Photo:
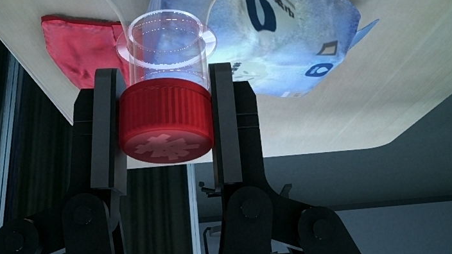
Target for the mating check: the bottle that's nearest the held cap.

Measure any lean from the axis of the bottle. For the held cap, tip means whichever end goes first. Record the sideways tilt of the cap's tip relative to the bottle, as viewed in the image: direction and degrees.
Right, 2°
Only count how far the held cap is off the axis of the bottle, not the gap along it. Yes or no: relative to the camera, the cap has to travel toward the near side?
Yes
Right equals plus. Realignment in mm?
2 mm
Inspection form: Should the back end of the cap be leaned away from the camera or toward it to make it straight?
The back end should be leaned 5° away from the camera.
